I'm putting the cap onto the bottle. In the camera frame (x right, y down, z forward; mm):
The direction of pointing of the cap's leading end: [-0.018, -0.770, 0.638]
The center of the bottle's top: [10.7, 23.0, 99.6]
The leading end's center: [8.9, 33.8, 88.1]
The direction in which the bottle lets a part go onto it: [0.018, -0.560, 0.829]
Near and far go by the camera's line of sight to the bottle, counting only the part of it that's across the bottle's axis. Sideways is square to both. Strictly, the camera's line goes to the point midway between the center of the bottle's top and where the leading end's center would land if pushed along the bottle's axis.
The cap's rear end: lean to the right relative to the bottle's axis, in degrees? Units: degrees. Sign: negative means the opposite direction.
0.2

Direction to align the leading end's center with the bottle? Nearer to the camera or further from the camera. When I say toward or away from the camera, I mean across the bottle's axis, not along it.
nearer

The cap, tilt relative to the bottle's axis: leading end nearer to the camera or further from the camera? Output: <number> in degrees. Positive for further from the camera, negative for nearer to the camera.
-16.5

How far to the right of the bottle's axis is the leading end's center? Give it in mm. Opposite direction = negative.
-1.8
